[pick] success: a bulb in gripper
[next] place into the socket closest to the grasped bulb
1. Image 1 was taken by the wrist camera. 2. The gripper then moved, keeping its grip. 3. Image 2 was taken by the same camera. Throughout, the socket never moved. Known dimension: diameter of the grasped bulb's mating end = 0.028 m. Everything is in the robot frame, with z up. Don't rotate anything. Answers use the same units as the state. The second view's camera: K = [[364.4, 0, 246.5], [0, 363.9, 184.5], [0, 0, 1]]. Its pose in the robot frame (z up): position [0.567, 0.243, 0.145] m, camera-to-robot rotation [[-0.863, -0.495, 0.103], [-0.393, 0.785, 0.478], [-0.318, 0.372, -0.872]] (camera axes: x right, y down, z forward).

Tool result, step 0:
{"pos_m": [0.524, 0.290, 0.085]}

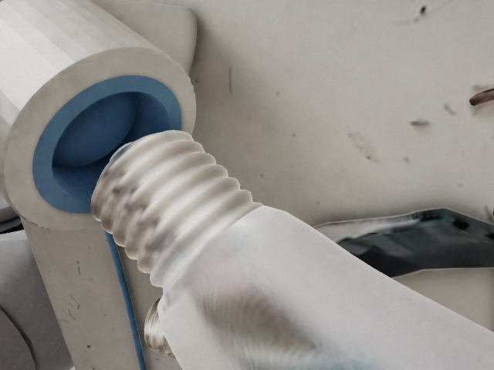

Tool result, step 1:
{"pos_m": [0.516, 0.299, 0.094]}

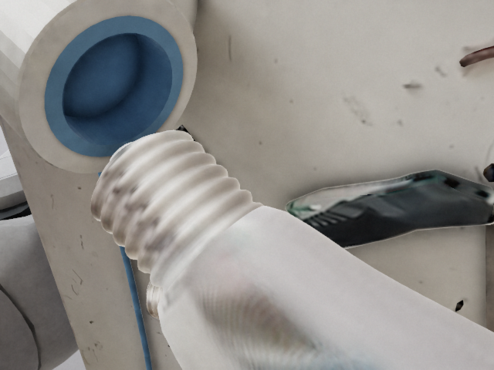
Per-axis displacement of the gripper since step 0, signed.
[-0.008, 0.009, 0.009]
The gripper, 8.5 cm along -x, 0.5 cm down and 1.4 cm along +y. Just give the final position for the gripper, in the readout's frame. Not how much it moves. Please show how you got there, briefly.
Now at [0.516, 0.299, 0.094]
Move by [-0.085, 0.014, -0.005]
x: 0.516 - 0.085 = 0.431
y: 0.299 + 0.014 = 0.313
z: 0.094 - 0.005 = 0.089
Answer: [0.431, 0.313, 0.089]
